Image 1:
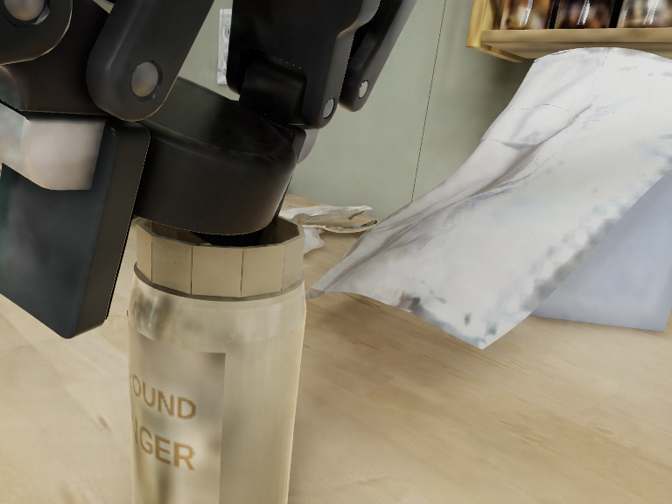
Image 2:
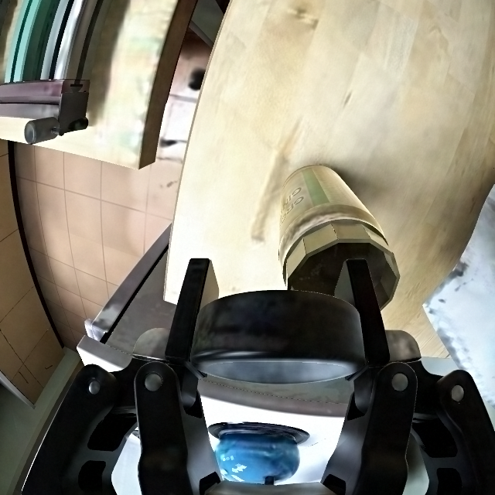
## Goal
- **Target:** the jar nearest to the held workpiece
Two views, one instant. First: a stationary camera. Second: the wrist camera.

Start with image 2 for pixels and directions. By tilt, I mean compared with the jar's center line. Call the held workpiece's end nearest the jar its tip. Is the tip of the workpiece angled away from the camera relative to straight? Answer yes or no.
no
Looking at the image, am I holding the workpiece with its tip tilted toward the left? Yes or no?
No
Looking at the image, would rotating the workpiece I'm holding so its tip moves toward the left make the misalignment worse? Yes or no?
No
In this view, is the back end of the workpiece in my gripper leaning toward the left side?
Yes
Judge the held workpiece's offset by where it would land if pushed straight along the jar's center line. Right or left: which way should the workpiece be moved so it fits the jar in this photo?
right
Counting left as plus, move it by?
-23 mm
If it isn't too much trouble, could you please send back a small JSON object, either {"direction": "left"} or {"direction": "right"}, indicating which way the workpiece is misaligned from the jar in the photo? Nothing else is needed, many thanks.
{"direction": "left"}
